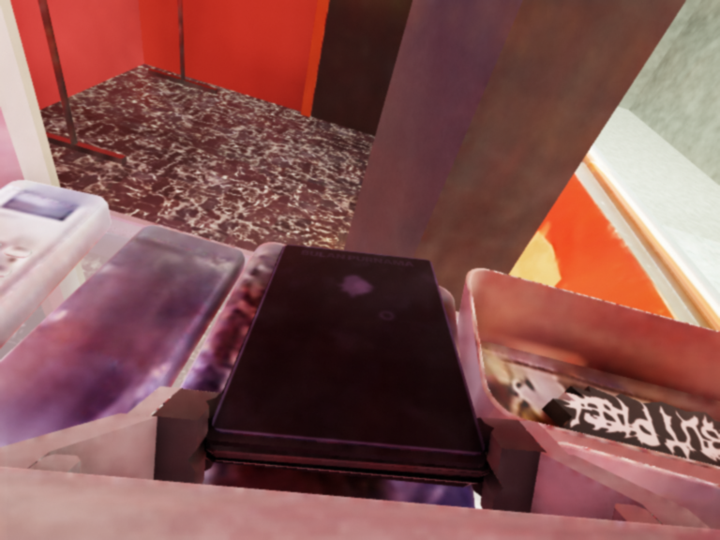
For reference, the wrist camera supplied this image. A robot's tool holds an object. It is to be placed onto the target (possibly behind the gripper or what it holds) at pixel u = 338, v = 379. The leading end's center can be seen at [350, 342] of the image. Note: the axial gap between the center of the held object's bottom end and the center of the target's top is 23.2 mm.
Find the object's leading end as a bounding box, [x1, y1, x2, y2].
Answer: [196, 262, 484, 488]
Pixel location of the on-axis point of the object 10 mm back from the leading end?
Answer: [354, 318]
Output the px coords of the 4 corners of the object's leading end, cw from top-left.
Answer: [277, 262], [428, 278], [484, 488], [196, 465]
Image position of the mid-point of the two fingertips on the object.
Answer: [348, 428]
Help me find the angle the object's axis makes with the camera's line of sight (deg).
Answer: 50°
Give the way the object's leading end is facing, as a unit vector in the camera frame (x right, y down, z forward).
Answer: [-0.11, 0.86, 0.49]
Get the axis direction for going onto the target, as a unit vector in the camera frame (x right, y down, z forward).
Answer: [-0.24, 0.74, 0.63]
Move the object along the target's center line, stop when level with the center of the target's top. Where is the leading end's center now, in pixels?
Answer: [336, 380]
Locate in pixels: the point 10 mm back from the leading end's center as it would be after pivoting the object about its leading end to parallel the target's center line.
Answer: [357, 322]
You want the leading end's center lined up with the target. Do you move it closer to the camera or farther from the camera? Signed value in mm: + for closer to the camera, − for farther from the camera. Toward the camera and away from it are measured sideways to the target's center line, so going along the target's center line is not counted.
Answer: -0.5
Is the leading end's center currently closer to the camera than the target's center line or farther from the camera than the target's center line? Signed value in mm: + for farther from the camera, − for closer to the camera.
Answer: -0.5
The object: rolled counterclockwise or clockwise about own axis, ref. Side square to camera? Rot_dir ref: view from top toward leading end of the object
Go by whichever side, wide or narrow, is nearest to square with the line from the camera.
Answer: Counterclockwise
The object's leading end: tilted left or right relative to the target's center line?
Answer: Right
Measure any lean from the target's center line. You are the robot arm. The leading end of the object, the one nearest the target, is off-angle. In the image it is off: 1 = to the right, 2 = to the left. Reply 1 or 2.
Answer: 1
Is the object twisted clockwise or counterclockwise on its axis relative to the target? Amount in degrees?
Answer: Counterclockwise, 4°
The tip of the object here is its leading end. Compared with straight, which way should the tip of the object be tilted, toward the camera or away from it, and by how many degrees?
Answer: Away from the camera, 9°
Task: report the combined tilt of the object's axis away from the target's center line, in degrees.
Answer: 13°
